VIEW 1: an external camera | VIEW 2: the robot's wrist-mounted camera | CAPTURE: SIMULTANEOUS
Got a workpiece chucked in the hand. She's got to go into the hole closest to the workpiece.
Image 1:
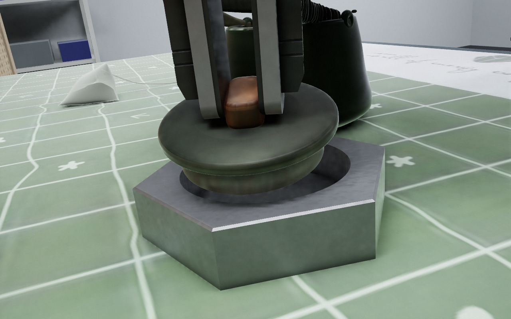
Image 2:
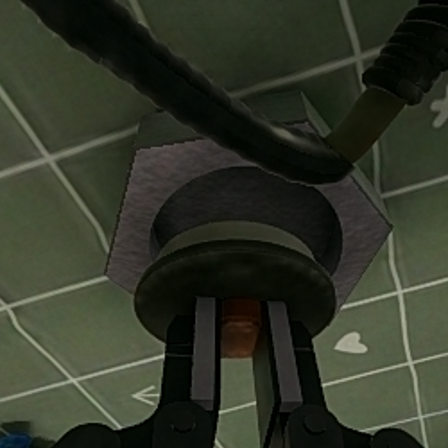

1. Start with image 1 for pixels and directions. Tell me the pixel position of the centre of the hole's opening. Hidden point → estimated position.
[264, 165]
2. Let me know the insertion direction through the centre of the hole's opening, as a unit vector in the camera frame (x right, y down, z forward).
[0.10, 0.93, 0.34]
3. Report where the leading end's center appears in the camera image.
[252, 151]
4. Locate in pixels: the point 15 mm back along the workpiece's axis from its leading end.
[246, 112]
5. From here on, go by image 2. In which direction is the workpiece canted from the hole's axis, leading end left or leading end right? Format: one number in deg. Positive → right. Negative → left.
2
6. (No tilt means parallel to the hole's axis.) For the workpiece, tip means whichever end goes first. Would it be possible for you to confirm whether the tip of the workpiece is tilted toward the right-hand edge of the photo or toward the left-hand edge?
It is tilted toward the right-hand edge.
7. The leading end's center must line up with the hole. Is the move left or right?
Right
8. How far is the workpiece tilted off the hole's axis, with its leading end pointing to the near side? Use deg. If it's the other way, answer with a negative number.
13
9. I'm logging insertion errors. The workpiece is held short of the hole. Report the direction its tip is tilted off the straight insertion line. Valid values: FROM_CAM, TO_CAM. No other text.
TO_CAM
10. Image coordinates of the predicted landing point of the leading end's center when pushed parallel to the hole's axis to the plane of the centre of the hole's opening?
[236, 260]
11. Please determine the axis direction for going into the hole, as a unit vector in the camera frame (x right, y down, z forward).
[-0.10, -0.69, 0.72]
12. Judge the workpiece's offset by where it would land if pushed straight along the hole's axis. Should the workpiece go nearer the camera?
Yes
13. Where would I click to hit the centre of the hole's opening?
[247, 252]
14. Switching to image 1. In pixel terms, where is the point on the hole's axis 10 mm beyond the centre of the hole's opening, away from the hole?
[261, 138]
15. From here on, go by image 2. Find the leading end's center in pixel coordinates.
[236, 274]
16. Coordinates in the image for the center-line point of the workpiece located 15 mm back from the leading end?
[237, 315]
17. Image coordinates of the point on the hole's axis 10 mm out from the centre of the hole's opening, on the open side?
[249, 273]
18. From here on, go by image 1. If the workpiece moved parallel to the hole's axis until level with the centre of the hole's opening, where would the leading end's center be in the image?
[254, 169]
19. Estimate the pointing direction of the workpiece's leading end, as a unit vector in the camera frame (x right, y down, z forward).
[0.12, 0.83, 0.54]
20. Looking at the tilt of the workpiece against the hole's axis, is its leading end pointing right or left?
Right
